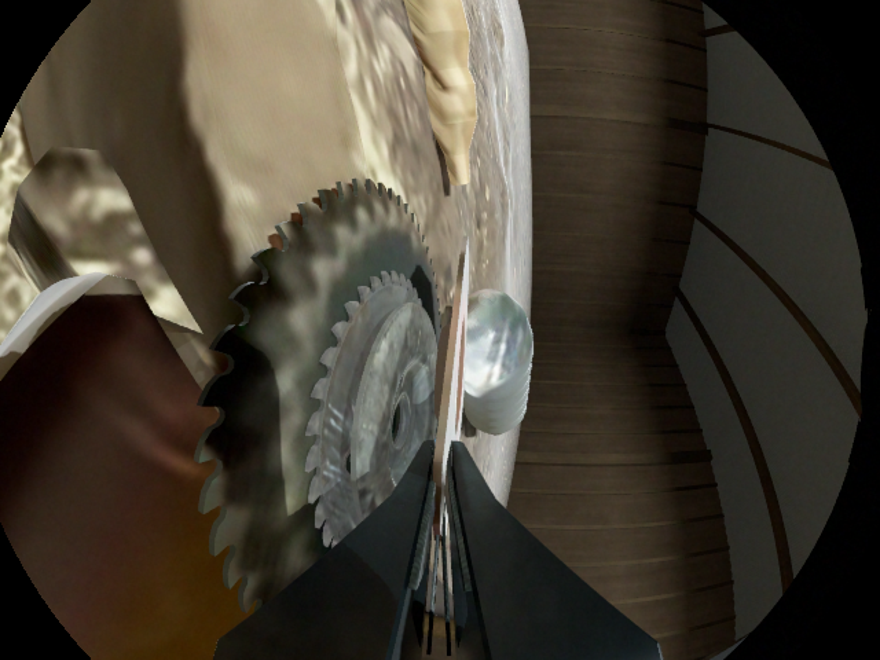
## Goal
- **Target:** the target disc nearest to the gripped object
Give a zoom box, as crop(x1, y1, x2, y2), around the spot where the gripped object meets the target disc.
crop(210, 40, 710, 540)
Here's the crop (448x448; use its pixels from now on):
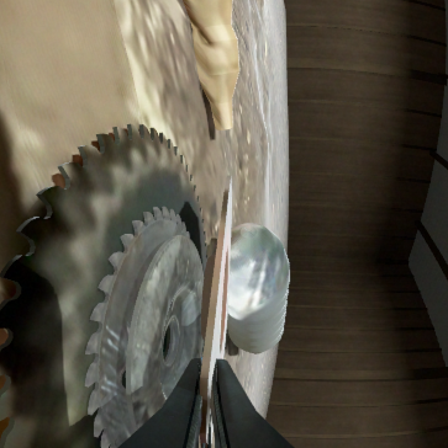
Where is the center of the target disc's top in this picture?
(183, 338)
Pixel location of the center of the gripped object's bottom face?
(206, 298)
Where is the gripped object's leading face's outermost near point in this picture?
(201, 294)
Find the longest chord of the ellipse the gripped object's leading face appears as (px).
88
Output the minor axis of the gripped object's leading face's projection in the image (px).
9
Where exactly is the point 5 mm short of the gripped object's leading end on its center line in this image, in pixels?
(217, 299)
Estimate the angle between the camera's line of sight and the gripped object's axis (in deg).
84.2
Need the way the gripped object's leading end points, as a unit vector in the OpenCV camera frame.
[-0.99, -0.06, 0.11]
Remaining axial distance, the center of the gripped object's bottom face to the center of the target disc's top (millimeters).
5 mm
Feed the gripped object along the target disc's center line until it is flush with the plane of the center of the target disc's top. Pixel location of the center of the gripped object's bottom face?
(195, 297)
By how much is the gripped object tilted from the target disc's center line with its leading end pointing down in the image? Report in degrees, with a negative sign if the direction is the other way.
0.5
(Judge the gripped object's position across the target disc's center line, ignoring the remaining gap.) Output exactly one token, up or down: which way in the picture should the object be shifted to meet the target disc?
down
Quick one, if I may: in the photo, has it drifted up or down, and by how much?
Up, 19 mm
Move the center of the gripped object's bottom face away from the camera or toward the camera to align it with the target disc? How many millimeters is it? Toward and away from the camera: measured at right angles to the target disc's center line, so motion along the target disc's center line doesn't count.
13 mm toward
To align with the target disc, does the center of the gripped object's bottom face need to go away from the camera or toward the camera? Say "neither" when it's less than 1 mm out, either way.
Toward
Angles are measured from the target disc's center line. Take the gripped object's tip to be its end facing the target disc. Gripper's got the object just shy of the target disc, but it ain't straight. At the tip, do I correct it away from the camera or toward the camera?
Away
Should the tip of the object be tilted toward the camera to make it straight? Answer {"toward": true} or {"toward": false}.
{"toward": false}
